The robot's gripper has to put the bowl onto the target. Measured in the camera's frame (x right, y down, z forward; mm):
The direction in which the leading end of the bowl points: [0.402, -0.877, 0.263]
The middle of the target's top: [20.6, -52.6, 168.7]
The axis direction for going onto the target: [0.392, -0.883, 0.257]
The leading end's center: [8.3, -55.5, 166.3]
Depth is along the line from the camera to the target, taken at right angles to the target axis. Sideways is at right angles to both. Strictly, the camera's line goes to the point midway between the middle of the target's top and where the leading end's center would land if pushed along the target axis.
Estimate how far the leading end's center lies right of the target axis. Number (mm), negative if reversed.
-12.6

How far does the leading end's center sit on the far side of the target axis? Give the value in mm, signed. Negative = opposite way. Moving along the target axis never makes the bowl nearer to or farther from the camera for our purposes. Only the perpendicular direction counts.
-0.9

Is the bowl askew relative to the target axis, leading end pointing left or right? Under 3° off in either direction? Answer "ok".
ok
